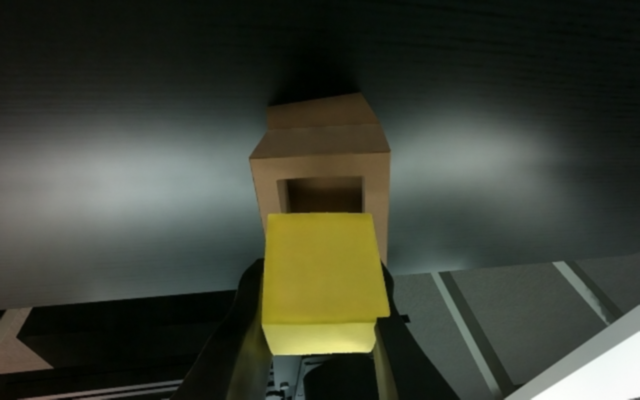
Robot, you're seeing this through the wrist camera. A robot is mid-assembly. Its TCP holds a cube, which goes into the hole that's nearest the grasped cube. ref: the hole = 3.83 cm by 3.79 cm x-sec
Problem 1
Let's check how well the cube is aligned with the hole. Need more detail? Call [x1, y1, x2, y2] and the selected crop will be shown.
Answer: [160, 40, 490, 370]
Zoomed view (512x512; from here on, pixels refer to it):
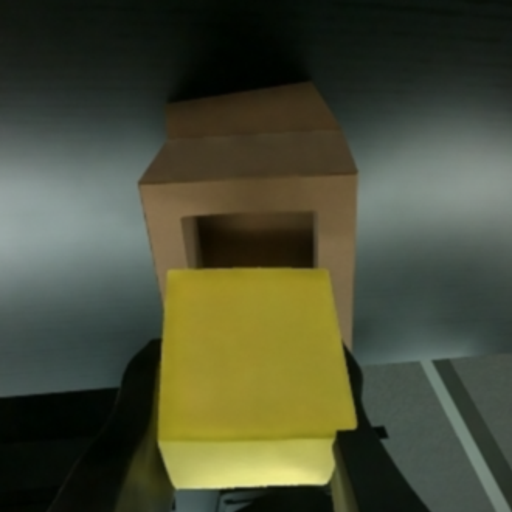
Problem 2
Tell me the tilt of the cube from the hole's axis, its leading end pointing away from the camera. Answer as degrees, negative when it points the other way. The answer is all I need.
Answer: -22
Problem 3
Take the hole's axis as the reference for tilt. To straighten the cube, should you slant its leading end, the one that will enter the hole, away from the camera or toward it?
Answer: away
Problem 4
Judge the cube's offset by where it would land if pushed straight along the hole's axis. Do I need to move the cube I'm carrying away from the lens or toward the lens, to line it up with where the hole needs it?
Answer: I need to move it away from the lens.
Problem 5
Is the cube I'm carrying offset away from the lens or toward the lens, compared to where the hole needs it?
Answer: It's offset toward the lens.
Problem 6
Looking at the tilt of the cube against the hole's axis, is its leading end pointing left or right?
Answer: left
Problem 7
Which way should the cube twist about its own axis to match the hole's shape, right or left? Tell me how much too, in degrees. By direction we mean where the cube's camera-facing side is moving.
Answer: left, 6 deg
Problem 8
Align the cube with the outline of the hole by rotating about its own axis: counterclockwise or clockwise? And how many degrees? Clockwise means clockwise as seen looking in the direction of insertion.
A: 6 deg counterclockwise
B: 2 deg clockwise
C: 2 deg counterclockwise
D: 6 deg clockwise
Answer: A
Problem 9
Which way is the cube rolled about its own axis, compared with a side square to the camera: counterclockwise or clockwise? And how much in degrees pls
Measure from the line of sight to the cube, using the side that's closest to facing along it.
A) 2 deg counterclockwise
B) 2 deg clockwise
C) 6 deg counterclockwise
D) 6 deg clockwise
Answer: B
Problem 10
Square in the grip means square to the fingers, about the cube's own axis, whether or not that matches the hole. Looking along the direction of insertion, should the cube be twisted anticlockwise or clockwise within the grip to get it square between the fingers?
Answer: anticlockwise
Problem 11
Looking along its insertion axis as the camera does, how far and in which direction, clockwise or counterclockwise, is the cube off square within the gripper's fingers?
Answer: It's 5° clockwise off square in the fingers.
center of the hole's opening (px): (252, 270)
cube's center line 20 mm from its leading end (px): (248, 390)
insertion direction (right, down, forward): [0.06, -0.49, 0.87]
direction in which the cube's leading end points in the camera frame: [-0.02, -0.78, 0.62]
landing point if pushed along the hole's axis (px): (252, 250)
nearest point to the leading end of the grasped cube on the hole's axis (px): (246, 331)
